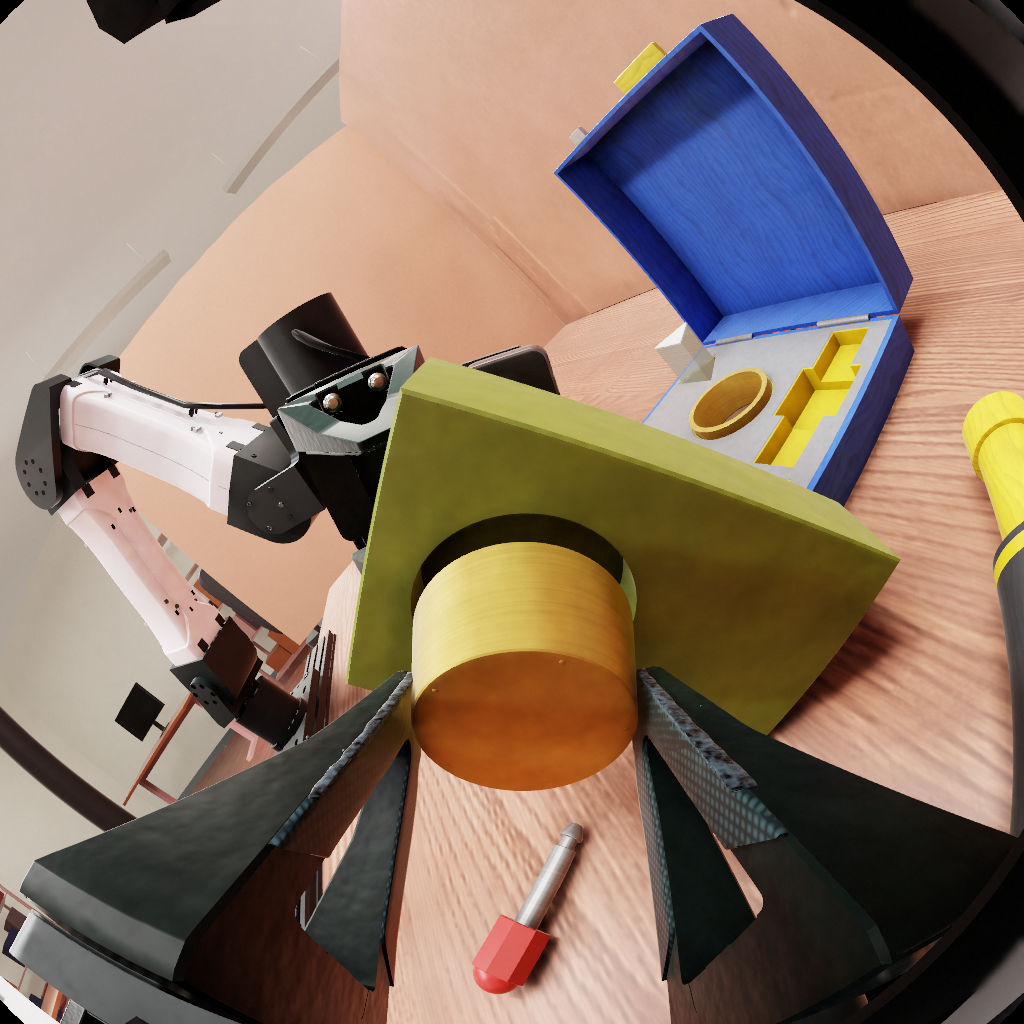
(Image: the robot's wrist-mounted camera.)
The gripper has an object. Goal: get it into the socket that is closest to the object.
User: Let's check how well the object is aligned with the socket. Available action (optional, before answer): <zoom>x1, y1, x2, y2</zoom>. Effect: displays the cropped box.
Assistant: <zoom>240, 330, 720, 810</zoom>
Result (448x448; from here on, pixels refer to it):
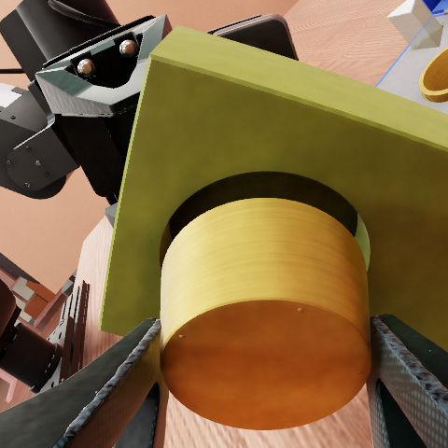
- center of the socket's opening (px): (265, 265)
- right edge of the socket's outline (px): (369, 259)
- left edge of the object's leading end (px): (162, 288)
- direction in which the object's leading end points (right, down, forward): [0.01, -0.42, 0.91]
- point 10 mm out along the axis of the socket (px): (266, 291)
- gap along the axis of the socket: 8.6 mm
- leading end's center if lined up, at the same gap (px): (266, 287)
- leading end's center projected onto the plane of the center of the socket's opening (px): (263, 265)
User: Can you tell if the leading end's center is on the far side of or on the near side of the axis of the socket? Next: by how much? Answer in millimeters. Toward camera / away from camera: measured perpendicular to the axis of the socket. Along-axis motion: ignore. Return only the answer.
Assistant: 0.2 mm to the near side
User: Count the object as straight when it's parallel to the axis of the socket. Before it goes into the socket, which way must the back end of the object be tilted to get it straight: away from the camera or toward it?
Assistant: The back end must be tilted 2.3° away from the camera.
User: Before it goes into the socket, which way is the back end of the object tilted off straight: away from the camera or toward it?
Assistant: The back end is tilted 2.3° toward the camera.
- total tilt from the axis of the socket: 2.4°
